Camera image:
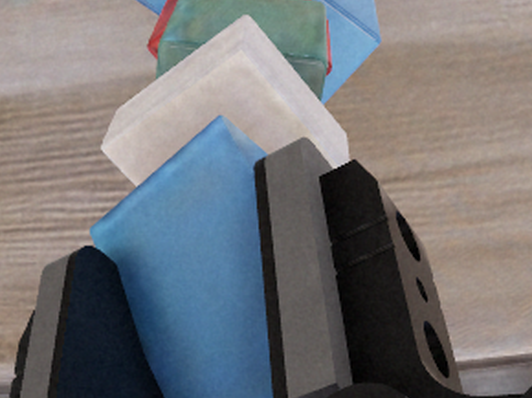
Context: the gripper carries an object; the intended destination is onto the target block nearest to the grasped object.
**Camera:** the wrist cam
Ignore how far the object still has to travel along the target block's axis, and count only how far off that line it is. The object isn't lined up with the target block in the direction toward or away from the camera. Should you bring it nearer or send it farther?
Nearer

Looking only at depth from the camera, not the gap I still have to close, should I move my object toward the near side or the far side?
Toward the near side.

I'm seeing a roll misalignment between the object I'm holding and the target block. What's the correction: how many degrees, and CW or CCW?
6° CW

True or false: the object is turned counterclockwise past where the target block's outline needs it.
True

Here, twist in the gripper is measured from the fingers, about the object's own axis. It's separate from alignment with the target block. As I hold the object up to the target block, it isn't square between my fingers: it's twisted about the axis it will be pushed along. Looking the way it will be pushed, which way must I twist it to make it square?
Clockwise

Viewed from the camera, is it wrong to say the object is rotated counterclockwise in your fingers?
No

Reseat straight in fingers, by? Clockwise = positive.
+13°

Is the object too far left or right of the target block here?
right
